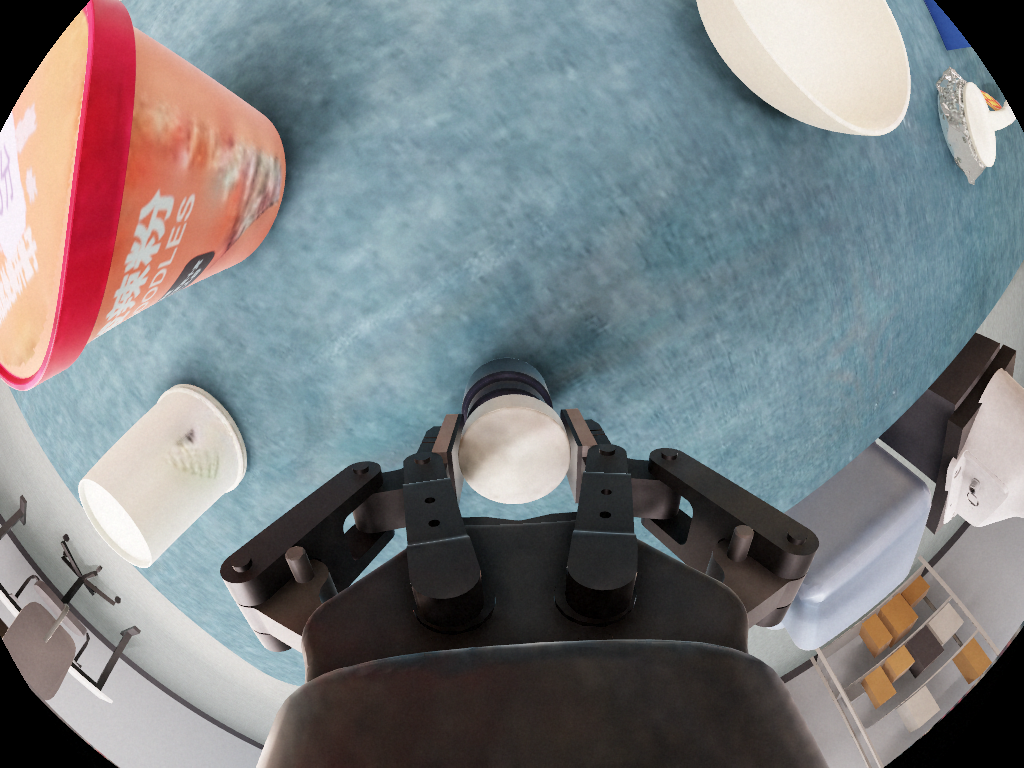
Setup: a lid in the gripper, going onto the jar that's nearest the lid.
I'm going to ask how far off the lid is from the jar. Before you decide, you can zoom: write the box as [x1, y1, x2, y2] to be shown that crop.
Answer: [430, 350, 620, 540]
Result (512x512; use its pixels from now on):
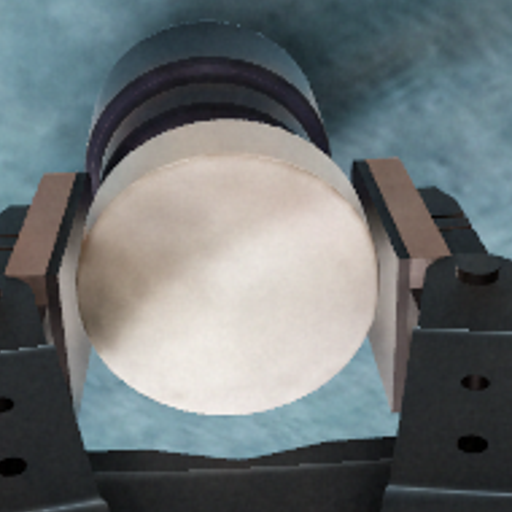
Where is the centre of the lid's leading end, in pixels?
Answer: [225, 250]
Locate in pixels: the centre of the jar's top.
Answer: [211, 213]
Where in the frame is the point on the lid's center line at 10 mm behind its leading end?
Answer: [228, 286]
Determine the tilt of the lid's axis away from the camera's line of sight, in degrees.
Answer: 28°
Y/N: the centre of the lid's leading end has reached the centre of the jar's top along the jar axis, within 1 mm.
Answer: no
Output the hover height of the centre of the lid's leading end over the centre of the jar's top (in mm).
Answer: 11.1 mm
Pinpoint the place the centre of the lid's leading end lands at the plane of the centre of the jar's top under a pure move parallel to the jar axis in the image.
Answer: [222, 212]
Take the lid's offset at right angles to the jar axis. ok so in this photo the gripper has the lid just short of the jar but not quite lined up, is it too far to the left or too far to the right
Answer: too far to the right
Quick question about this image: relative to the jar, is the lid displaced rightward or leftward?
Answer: It's displaced rightward.
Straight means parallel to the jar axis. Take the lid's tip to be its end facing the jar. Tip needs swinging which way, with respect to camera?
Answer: Toward the camera.
